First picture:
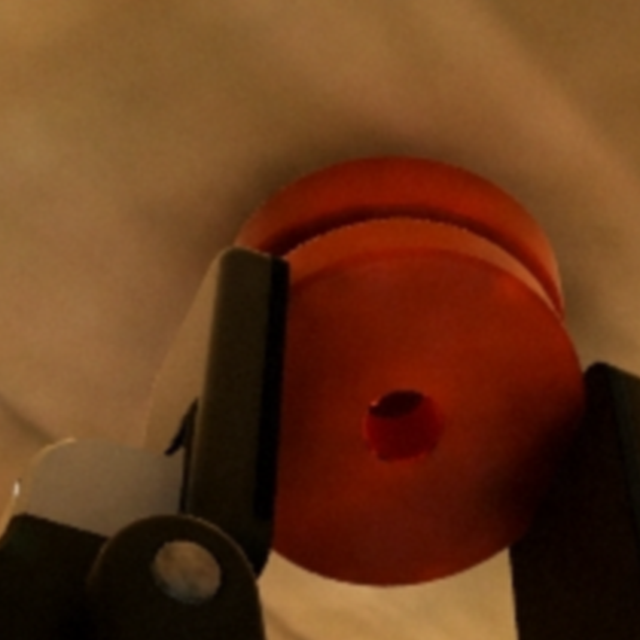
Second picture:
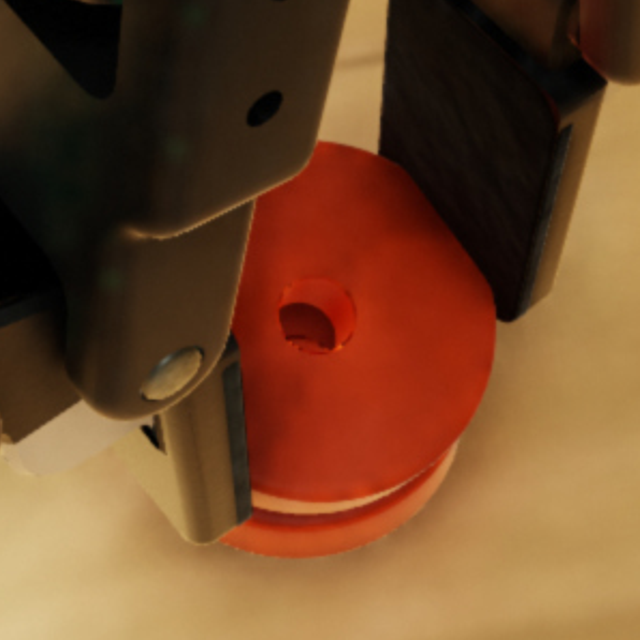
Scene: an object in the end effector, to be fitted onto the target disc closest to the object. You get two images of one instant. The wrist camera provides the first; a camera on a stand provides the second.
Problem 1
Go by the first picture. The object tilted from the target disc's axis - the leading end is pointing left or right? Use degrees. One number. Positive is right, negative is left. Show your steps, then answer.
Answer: Leading end at [390, 383]
10 mm back along its center line: [404, 430]
If it were straight, that would be at [390, 453]
The difference has a component of 13.8 px right
At about 10.28 px/mm, that's 13.8 / 10.28 = 1.3 mm
Its back end leans asin(1.3 / 10) = 7° that way, so its leading end points left
=> -7
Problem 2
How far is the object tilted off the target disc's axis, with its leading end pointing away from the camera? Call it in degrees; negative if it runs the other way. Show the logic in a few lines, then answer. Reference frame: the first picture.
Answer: Leading end at [390, 383]
10 mm back along its center line: [404, 430]
If it were straight, that would be at [390, 453]
The difference has a component of 19.6 px toward the camera
At about 7.52 px/mm, that's 19.6 / 7.52 = 2.6 mm
Its back end leans asin(2.6 / 10) = 15° that way, so its leading end points away from the camera
=> 15
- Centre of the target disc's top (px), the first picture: [392, 344]
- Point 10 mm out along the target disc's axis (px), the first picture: [392, 409]
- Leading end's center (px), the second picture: [299, 338]
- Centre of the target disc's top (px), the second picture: [296, 367]
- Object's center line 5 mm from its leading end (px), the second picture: [308, 325]
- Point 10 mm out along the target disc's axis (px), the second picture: [297, 321]
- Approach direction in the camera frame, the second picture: [0.01, 0.44, 0.90]
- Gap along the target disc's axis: 6.4 mm
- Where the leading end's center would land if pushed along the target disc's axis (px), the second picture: [299, 367]
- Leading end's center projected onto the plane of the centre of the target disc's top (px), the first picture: [390, 343]
